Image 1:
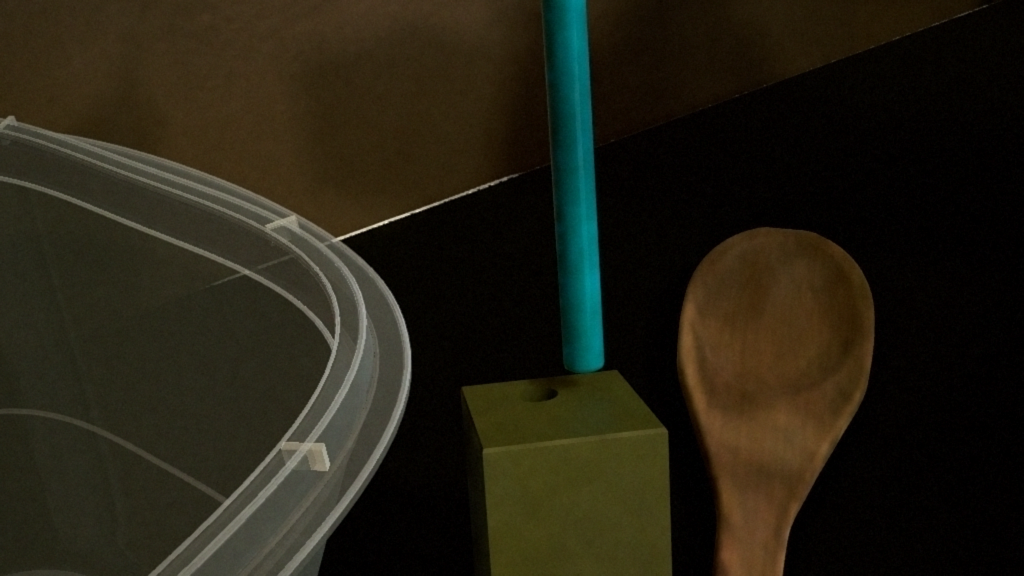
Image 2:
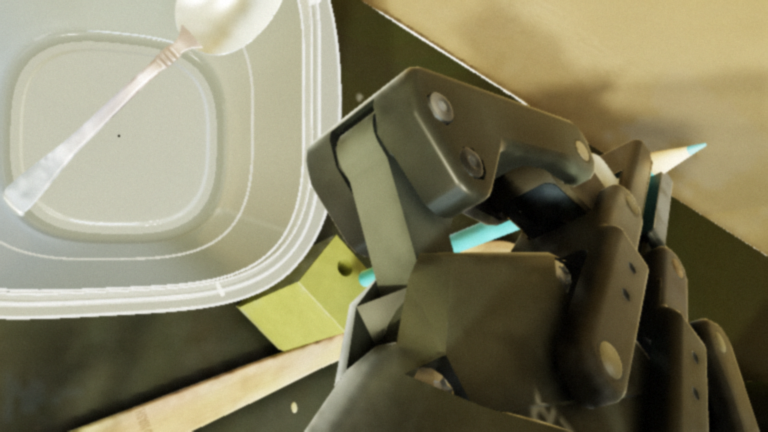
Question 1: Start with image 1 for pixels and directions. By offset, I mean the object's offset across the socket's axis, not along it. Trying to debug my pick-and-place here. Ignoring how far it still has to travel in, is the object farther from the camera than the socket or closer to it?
Farther

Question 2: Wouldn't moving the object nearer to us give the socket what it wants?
Yes

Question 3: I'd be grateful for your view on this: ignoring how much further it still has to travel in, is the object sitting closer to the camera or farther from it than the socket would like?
farther

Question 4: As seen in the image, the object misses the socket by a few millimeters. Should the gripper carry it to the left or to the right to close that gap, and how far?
To the left, 8.7 mm
